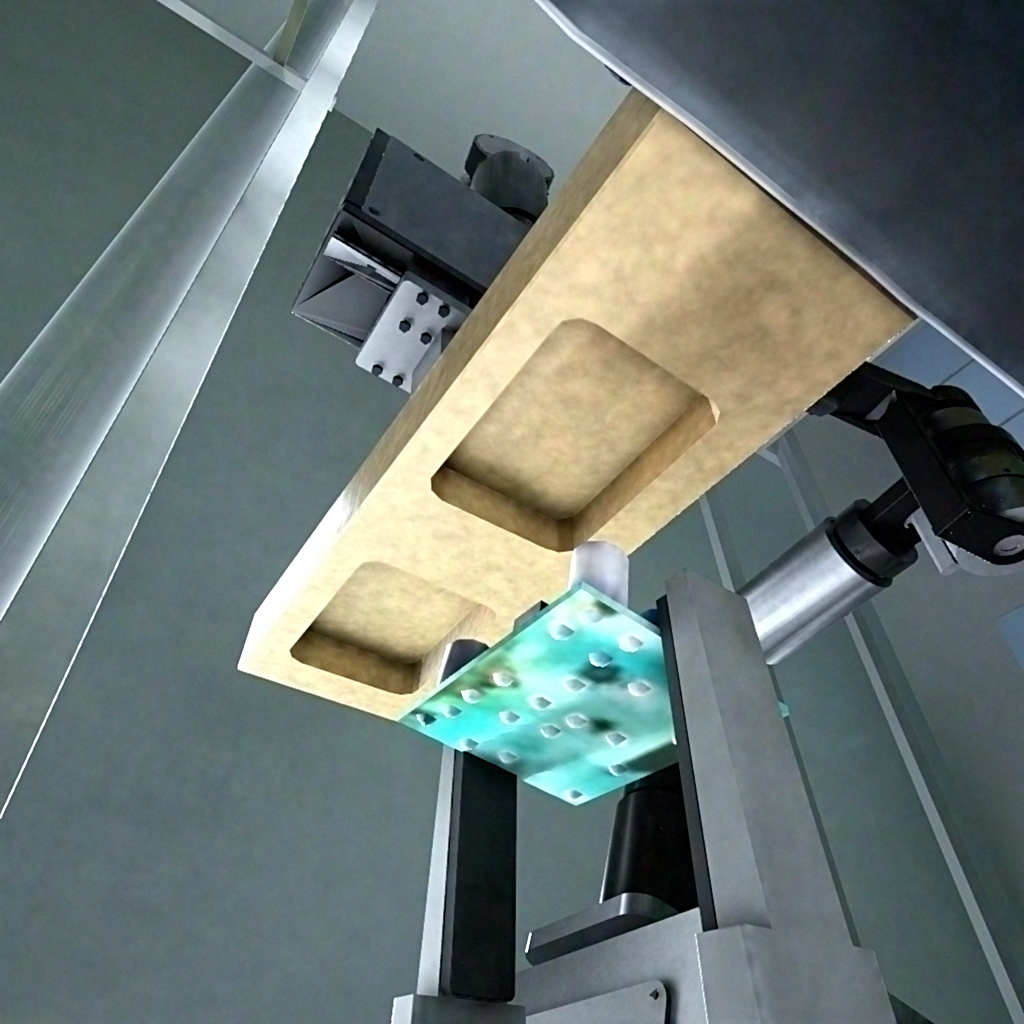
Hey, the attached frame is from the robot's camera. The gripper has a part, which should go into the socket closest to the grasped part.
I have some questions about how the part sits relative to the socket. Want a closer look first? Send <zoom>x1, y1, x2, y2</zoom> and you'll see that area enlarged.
<zoom>240, 270, 870, 900</zoom>
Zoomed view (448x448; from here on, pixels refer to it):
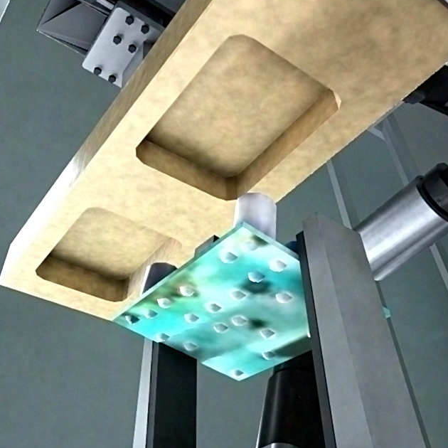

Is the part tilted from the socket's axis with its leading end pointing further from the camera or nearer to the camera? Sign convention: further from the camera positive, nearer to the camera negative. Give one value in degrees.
2

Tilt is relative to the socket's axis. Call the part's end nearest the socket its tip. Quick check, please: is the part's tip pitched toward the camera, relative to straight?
No

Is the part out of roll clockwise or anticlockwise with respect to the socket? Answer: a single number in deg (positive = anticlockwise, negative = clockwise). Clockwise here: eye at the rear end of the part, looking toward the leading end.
-2

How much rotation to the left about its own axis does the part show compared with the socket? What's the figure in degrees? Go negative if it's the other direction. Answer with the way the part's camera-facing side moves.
-2

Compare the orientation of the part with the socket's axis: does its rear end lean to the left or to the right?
left

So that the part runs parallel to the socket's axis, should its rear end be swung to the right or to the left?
right

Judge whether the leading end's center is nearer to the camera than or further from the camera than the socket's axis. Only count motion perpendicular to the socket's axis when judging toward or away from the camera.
further
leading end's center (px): (243, 262)
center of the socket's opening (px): (233, 130)
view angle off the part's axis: 54°
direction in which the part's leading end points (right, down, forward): [0.14, -0.69, 0.71]
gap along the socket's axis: 32 mm
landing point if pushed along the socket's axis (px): (237, 176)
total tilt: 7°
